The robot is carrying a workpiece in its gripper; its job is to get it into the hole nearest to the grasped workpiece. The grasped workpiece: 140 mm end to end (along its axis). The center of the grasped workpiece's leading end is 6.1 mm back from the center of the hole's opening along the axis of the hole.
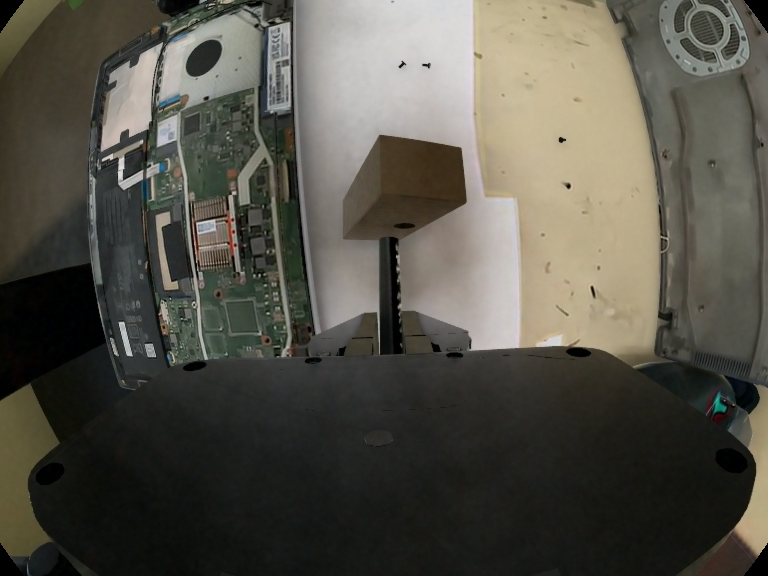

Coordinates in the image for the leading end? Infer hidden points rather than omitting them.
[388, 239]
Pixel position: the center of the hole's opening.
[404, 225]
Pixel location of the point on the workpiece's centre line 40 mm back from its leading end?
[391, 326]
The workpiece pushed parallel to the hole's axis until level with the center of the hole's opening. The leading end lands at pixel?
[388, 227]
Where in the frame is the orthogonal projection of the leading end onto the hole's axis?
[405, 238]
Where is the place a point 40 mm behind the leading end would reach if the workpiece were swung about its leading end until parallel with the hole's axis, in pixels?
[391, 326]
